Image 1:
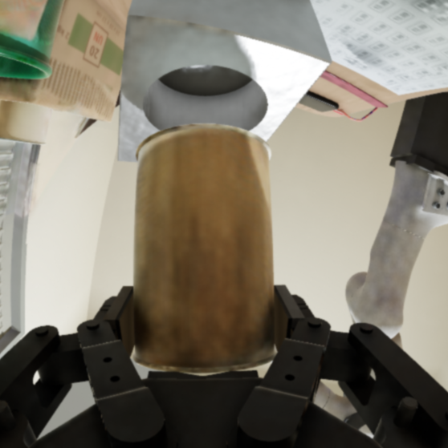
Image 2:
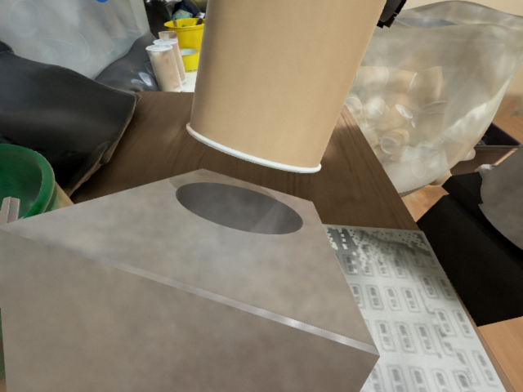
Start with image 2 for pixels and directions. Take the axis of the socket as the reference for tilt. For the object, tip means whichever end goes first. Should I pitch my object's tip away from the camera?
No.
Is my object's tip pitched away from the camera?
Yes.
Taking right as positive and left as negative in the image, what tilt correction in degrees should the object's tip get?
2°
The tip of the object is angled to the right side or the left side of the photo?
It is angled to the left side.
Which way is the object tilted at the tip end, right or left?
Left
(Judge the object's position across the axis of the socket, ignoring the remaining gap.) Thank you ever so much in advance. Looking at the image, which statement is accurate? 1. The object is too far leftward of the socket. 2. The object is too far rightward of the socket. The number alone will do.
1
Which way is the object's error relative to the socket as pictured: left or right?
Left
